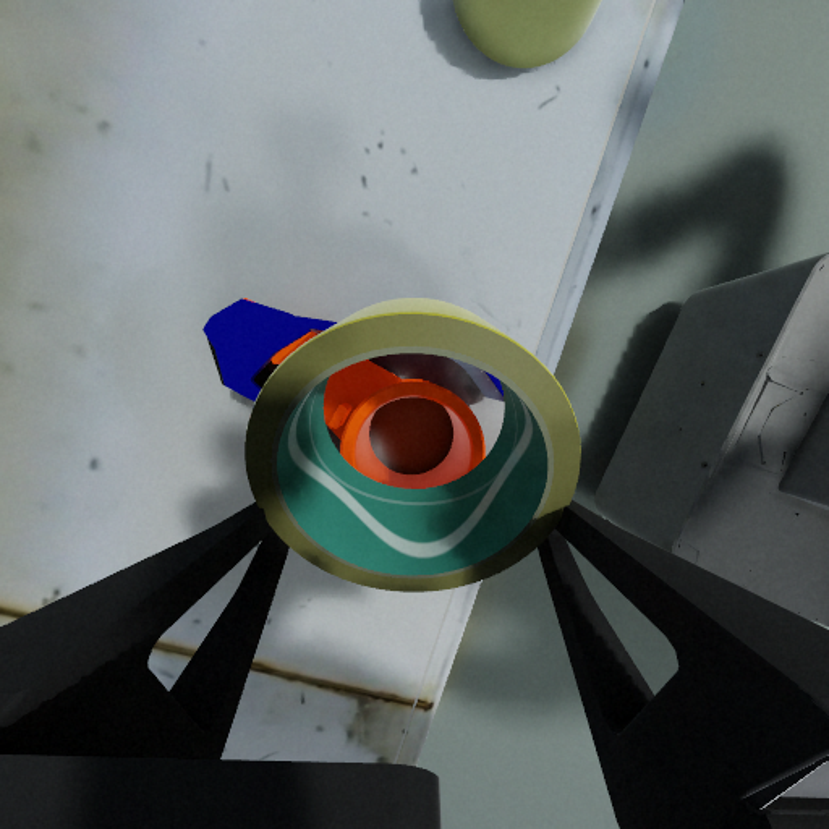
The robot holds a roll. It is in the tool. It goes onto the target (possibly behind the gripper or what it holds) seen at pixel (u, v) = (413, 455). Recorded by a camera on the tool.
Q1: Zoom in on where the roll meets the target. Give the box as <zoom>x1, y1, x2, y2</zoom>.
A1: <zoom>200, 170, 620, 590</zoom>
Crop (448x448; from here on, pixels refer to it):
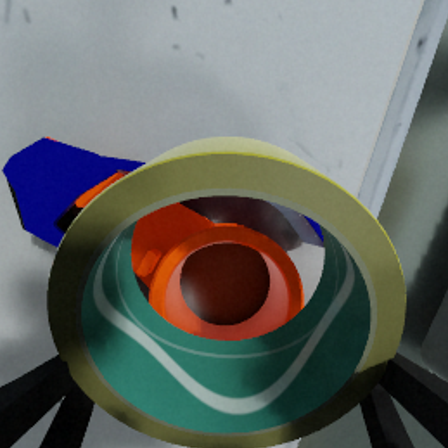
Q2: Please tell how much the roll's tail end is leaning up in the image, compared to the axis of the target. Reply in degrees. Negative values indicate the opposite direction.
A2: -18
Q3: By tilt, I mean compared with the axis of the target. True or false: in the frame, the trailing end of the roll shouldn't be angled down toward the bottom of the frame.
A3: True
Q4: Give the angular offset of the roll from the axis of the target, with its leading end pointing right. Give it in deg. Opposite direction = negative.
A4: 2
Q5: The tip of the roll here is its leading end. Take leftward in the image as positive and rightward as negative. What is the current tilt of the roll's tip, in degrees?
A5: -2°
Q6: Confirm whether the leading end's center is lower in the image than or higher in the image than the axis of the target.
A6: Higher
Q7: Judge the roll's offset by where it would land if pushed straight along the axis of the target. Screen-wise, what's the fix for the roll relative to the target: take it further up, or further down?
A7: Take it further down on the screen.
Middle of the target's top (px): (227, 304)
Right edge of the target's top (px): (304, 304)
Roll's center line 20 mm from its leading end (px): (226, 289)
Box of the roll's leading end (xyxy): [108, 136, 348, 356]
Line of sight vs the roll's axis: 25 deg
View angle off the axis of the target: 15 deg
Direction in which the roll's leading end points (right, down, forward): [0.01, -0.42, 0.91]
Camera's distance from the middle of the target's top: 15.3 cm
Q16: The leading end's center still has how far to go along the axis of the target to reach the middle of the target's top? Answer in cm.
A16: Hard to tell when looking along the axis: roughly 0.90 to 2.60 cm. A side view would settle it.
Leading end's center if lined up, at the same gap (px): (228, 319)
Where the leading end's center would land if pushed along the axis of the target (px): (226, 257)
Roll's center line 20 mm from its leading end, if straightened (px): (228, 271)
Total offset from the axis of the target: 2.26 cm
